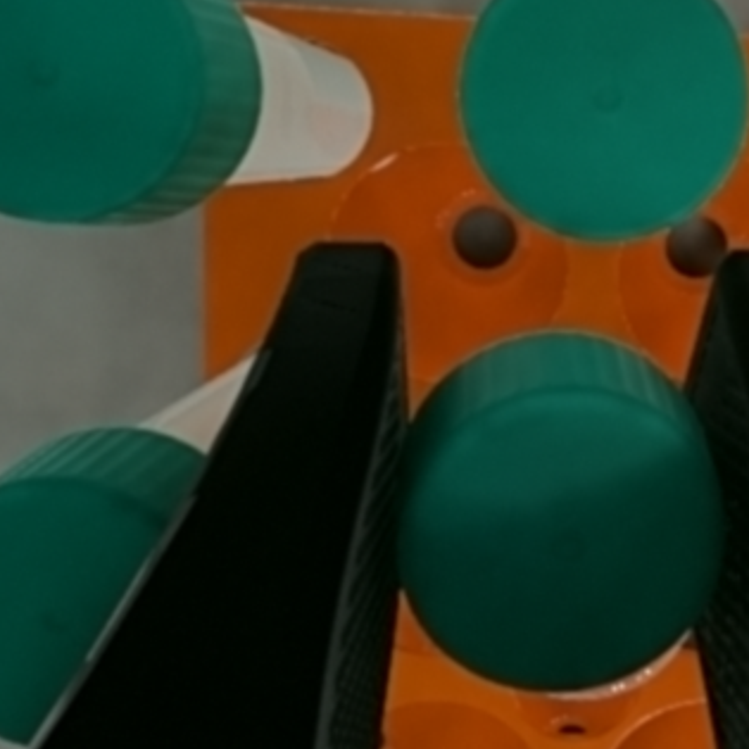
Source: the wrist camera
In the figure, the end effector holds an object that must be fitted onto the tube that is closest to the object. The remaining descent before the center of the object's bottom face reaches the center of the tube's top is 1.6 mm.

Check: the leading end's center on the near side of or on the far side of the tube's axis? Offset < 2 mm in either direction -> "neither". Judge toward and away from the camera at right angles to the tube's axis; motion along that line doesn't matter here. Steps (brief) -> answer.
Leading end at (555,479), tube at (584,591)
Gap along the axis ≈ 1.6 mm
Pushed straight on, it lands at (556,472)
Its miss has a component of 117.7 px to the near side
Scale that way ≈ 13.52 px/mm
Offset = 117.7 / 13.52 = 8.7 mm
Answer: near side

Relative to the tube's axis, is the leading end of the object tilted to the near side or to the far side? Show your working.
Leading end at (555,479)
10 mm back along its center line: (565,539)
If it were straight, that would be at (550,526)
The difference has a component of 12.3 px to the far side
At about 15.98 px/mm, that's 12.3 / 15.98 = 0.8 mm
Its rear end leans asin(0.8 / 10) = 5° that way, so its leading end points to the near side
Answer: near side

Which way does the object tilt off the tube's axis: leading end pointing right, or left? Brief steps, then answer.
Leading end at (555,479)
10 mm back along its center line: (565,539)
If it were straight, that would be at (550,526)
The difference has a component of 15.2 px right
At about 16.64 px/mm, that's 15.2 / 16.64 = 0.9 mm
Its rear end leans asin(0.9 / 10) = 5° that way, so its leading end points left
Answer: left
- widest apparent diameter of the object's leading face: 311 px
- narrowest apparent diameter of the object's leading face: 287 px
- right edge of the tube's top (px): (699,593)
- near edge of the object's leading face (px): (563,329)
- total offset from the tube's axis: 9.1 mm
